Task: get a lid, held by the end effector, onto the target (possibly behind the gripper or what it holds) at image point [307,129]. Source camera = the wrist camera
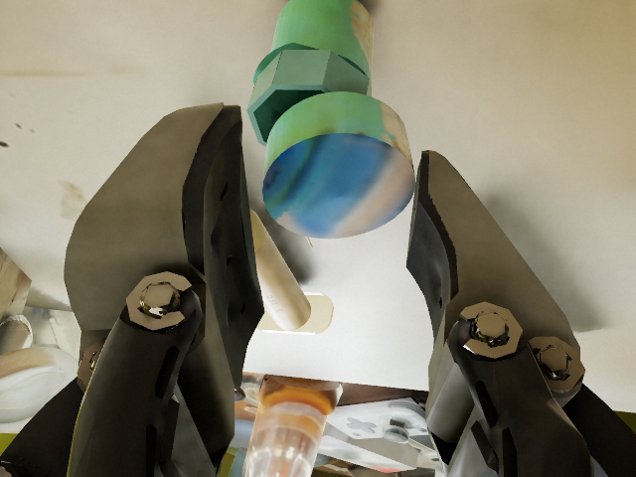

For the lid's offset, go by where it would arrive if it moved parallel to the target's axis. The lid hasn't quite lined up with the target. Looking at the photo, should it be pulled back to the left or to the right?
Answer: It should be pulled back to the left.

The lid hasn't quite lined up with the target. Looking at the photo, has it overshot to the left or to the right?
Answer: It has overshot to the right.

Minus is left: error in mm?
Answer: 7 mm

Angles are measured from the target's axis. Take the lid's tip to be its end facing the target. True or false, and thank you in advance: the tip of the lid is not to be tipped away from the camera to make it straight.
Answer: True

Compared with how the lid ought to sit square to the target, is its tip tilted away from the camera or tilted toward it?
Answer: Away from the camera

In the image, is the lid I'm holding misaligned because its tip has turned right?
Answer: No

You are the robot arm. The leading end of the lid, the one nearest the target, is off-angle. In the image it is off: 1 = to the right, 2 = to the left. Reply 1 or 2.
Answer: 2

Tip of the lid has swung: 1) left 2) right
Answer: 1
